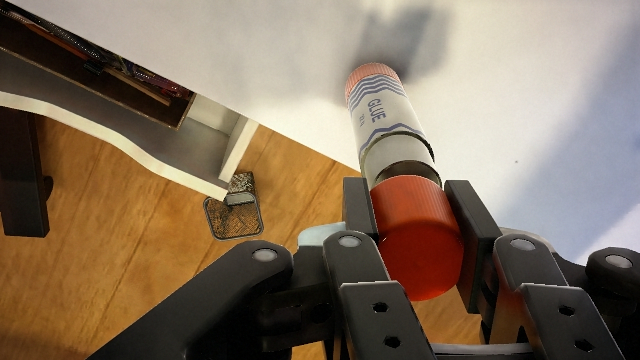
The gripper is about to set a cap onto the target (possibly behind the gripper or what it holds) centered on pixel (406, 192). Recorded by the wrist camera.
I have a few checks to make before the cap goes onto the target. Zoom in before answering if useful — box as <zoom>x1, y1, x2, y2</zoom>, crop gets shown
<zoom>250, 40, 470, 260</zoom>
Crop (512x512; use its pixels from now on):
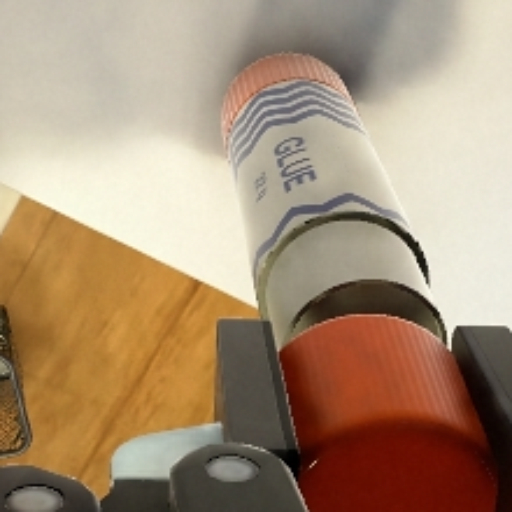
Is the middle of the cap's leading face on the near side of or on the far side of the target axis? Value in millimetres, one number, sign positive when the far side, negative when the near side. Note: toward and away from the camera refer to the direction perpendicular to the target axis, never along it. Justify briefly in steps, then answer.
Leading end at [358, 406], target at [364, 354]
Gap along the axis ≈ 16.2 mm
Pushed straight on, it lands at [340, 343]
Its miss has a component of 17.0 px to the near side
Scale that way ≈ 6.14 px/mm
Offset = 17.0 / 6.14 = 2.8 mm
Answer: -2.8
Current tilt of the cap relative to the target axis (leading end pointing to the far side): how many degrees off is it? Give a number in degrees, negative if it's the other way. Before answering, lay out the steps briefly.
If it were straight, the cap would be seen about 34° from end-on
It's seen about 33° from end-on
Its tail end leans 34 - 33 = 1° to the near side, so its leading end points to the far side
Answer: +1
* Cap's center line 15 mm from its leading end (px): [377, 473]
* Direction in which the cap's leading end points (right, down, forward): [-0.01, -0.47, 0.88]
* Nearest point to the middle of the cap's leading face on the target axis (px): [384, 417]
